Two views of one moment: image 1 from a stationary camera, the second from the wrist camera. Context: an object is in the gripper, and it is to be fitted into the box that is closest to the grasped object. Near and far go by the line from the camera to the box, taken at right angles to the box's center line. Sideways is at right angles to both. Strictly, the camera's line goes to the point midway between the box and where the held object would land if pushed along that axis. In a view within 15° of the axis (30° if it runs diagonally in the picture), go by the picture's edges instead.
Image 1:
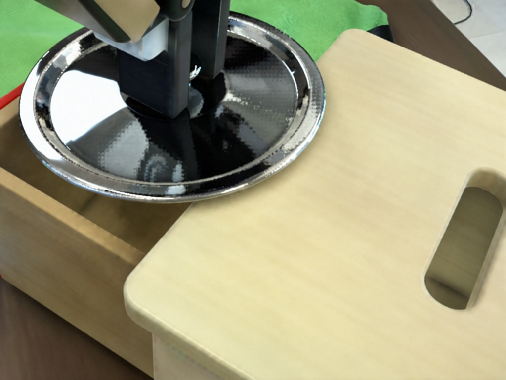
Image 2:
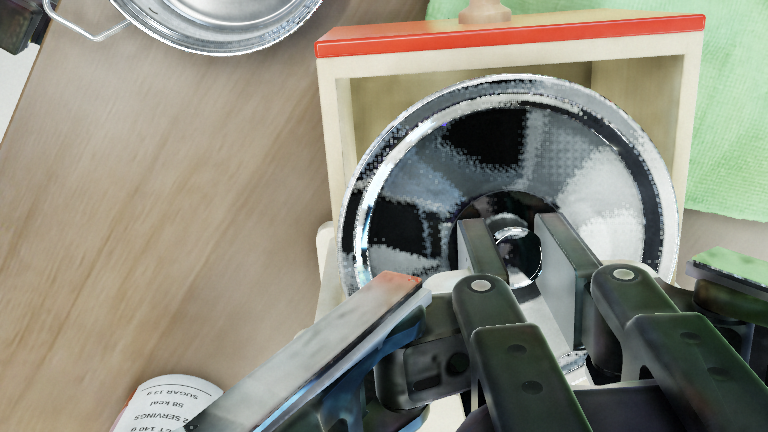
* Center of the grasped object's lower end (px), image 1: [175, 93]
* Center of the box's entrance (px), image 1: [199, 134]
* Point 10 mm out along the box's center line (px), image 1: [200, 114]
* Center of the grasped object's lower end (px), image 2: [505, 245]
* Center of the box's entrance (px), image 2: [508, 242]
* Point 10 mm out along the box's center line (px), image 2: [514, 255]
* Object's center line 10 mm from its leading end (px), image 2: [512, 256]
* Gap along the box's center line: 18.6 mm
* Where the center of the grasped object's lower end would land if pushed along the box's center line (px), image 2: [493, 222]
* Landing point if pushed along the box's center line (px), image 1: [174, 132]
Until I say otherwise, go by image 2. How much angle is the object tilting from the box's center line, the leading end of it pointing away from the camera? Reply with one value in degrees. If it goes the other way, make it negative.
6
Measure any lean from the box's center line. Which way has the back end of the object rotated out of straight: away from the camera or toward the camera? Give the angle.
Toward the camera, 6°
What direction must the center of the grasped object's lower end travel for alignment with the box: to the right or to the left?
Right
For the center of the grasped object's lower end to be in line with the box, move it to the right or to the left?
Right
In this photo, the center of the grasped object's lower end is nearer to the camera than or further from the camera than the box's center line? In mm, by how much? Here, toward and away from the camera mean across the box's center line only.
8.7 mm nearer
